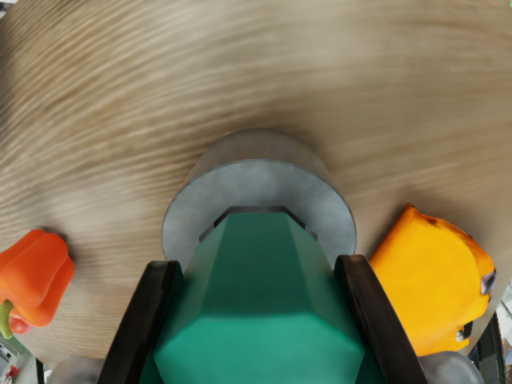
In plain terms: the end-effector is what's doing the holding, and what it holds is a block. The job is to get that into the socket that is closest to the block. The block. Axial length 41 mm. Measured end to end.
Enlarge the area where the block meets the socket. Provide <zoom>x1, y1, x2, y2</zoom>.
<zoom>90, 74, 400, 384</zoom>
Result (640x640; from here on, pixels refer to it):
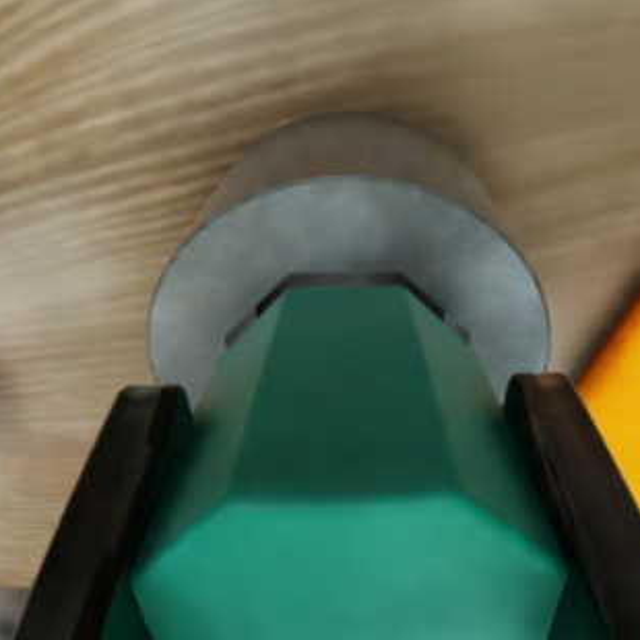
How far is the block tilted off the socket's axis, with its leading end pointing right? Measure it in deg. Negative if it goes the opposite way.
-0.9
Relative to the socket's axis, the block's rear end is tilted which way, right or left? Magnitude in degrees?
Right, 0.9°
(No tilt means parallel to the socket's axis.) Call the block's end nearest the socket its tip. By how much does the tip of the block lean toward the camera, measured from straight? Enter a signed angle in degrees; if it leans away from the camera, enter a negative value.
-10.2°
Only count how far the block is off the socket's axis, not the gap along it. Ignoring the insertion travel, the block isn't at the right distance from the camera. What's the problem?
It's too close to the camera.
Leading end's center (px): [348, 404]
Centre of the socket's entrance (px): [347, 376]
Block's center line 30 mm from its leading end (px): [349, 563]
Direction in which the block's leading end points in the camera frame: [0.01, -0.27, 0.96]
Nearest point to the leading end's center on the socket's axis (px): [347, 412]
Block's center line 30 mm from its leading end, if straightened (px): [343, 590]
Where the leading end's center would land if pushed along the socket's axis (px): [349, 368]
